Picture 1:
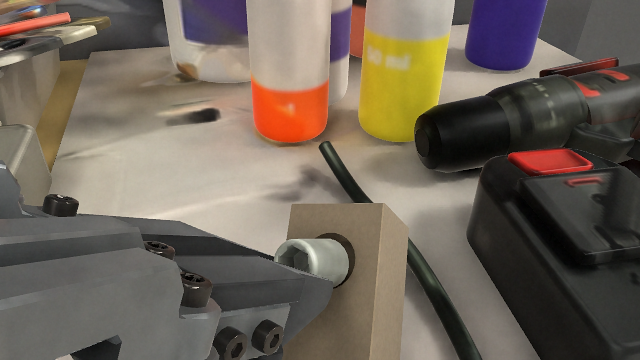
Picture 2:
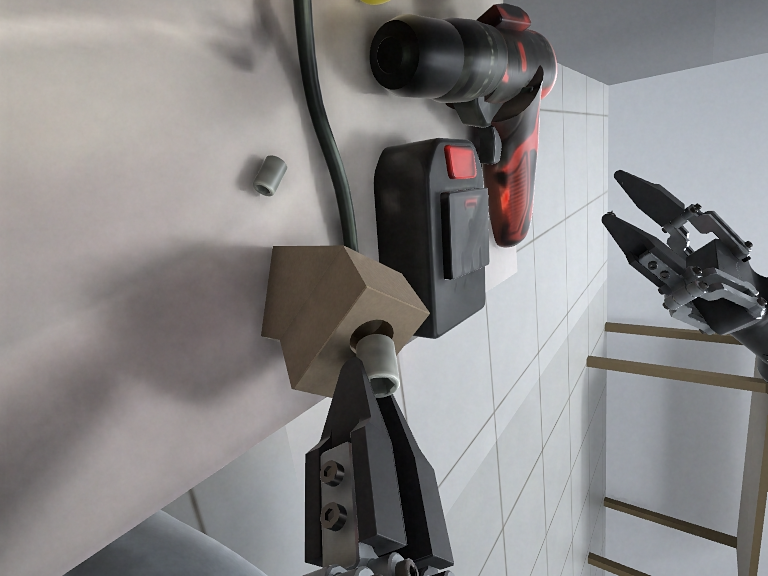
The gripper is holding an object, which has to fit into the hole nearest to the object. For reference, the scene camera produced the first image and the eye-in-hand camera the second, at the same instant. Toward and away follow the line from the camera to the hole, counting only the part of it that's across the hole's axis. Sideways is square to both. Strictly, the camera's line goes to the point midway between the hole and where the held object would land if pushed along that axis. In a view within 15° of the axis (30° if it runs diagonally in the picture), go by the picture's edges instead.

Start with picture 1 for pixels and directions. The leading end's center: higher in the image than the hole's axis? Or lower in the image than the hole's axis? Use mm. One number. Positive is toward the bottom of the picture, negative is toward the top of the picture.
+0.5

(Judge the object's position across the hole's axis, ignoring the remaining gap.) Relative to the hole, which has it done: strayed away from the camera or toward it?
toward

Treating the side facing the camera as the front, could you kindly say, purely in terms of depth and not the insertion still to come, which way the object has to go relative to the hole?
Toward the back

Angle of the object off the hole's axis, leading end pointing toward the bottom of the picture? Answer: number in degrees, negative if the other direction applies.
-16.0
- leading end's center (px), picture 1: (328, 262)
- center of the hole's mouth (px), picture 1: (328, 260)
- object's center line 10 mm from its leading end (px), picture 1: (309, 264)
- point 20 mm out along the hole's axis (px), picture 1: (297, 244)
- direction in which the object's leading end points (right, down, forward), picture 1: [0.53, 0.10, 0.84]
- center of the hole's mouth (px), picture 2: (371, 338)
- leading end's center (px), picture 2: (375, 345)
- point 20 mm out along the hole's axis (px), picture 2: (391, 377)
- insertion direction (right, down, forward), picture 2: [-0.34, -0.55, 0.76]
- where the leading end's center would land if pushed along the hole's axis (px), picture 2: (373, 341)
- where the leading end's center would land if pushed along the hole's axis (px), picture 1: (332, 264)

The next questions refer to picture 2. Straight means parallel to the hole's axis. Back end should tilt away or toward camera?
toward
